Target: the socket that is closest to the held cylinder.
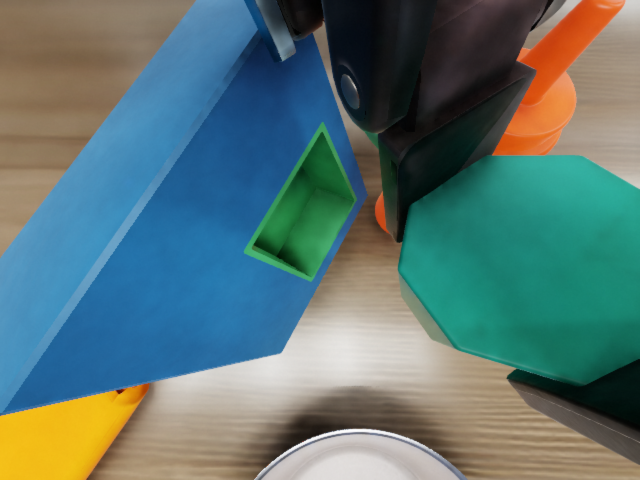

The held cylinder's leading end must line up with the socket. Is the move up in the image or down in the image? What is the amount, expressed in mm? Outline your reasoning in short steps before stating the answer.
Leading end at (404, 259), socket at (315, 218)
Gap along the axis ≈ 32.8 mm
Pushed straight in, it lands at (311, 219)
Its miss has a component of 2.3 px down in the image
Scale that way ≈ 2.88 px/mm
Offset = 2.3 / 2.88 = 0.8 mm
=> Up, 0.8 mm
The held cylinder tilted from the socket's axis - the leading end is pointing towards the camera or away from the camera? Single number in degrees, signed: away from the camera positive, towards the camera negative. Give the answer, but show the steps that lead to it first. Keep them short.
If it were straight, the held cylinder would be seen about 83° from end-on
It's seen about 87° from end-on
Its rear end leans 87 - 83 = 4° away from the camera, so its leading end points towards the camera
=> -4
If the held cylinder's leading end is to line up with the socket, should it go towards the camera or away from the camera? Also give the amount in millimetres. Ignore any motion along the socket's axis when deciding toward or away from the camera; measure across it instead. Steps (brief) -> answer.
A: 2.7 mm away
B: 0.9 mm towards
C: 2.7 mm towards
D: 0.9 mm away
Leading end at (404, 259), socket at (315, 218)
Gap along the axis ≈ 32.8 mm
Pushed straight in, it lands at (311, 219)
Its miss has a component of 4.1 px towards the camera
Scale that way ≈ 1.51 px/mm
Offset = 4.1 / 1.51 = 2.7 mm
=> A
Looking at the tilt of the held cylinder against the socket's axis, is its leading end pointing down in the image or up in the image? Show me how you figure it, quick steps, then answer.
Leading end at (404, 259)
30 mm back along its center line: (547, 284)
If it were straight, that would be at (541, 318)
The difference has a component of 34.4 px up in the image
At about 4.66 px/mm, that's 34.4 / 4.66 = 7.4 mm
Its rear end leans asin(7.4 / 30) = 14° that way, so its leading end points down in the image
=> Down
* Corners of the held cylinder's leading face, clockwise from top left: (411, 191), (409, 250), (400, 300), (395, 276)
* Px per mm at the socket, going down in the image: 2.8
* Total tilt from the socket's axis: 15°
